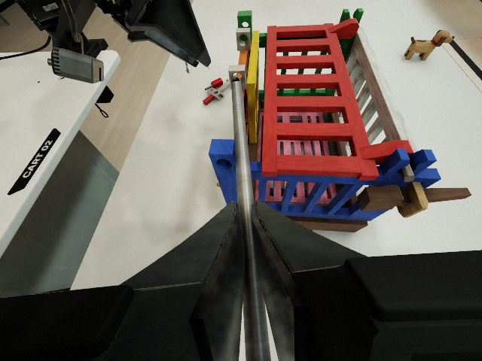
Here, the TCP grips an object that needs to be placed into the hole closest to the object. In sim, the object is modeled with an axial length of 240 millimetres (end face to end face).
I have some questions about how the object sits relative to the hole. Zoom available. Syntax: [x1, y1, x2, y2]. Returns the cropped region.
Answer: [180, 30, 280, 130]
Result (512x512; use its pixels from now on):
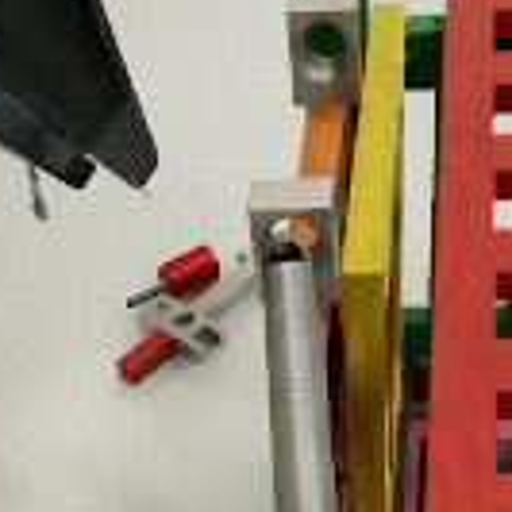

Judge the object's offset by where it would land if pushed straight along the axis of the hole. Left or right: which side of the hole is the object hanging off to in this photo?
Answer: left

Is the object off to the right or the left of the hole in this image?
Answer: The left

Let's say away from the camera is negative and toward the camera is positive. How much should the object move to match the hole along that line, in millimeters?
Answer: -3.1 mm

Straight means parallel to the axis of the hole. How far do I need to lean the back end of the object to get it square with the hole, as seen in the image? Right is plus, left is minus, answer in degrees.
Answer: -7°

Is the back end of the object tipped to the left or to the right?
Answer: right

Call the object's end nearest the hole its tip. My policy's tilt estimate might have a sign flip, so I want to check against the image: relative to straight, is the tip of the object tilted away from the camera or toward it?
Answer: The tip is tilted away from the camera.

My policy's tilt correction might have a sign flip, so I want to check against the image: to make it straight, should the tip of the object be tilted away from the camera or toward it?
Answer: The tip should be tilted toward the camera.
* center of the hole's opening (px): (293, 248)
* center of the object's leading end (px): (284, 243)
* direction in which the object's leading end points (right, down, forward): [-0.06, -0.82, 0.57]
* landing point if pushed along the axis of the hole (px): (287, 228)
